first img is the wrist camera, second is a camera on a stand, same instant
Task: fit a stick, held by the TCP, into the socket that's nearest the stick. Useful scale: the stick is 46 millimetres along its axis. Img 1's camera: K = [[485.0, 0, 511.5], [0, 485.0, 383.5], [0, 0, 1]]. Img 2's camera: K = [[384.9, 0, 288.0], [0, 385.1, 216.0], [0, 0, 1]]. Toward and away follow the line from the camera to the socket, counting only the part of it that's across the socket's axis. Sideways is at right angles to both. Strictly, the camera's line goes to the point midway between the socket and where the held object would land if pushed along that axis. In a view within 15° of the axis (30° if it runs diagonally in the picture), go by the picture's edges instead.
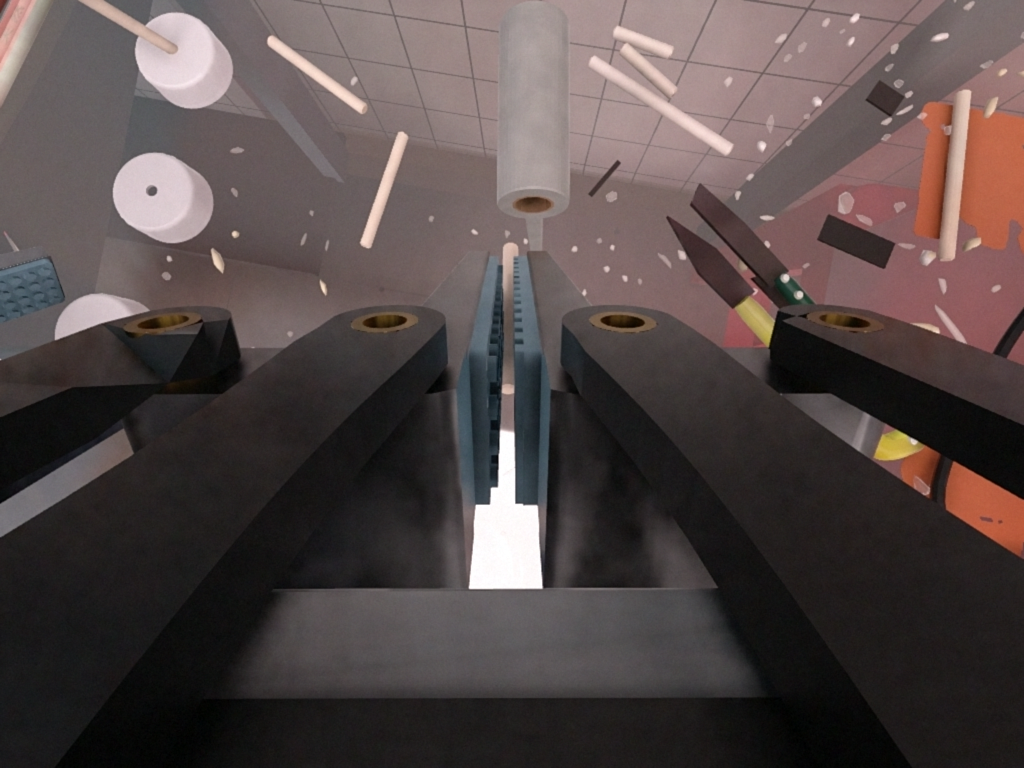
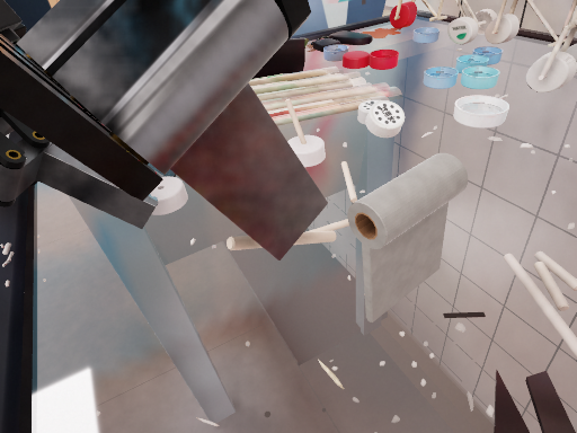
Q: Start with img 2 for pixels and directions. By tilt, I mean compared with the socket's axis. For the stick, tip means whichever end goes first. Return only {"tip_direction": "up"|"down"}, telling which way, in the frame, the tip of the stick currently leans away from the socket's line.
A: {"tip_direction": "down"}
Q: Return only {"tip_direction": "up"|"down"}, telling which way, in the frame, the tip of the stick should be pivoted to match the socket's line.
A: {"tip_direction": "up"}
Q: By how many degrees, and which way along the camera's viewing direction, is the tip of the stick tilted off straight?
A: 22° away from the camera
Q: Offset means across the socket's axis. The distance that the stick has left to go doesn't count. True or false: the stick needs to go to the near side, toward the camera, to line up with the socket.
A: True
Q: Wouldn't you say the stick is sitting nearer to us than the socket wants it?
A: No
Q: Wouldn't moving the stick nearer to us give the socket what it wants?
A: Yes
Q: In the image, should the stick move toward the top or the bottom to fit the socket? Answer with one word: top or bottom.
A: bottom
